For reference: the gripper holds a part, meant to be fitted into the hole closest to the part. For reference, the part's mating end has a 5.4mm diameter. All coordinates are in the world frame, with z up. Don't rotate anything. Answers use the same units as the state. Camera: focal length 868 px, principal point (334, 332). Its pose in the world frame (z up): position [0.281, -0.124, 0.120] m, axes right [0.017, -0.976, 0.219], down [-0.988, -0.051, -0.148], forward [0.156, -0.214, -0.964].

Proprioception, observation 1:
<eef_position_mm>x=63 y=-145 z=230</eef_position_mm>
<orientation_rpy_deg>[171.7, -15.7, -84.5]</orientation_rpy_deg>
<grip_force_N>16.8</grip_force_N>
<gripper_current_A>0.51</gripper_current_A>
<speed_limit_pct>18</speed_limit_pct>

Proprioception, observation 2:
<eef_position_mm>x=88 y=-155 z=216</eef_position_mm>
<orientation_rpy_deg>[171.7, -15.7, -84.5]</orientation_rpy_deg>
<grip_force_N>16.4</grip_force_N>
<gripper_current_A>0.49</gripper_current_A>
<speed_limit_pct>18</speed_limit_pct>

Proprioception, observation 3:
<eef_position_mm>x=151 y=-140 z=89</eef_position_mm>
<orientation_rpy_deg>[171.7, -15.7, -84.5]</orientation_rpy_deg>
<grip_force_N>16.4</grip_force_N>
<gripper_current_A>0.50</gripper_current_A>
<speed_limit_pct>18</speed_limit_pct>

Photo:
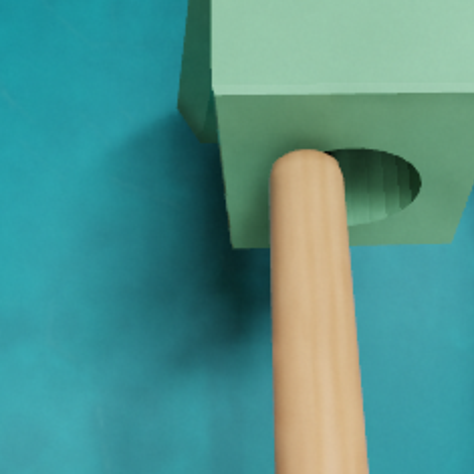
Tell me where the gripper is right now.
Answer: x=151 y=-140 z=89
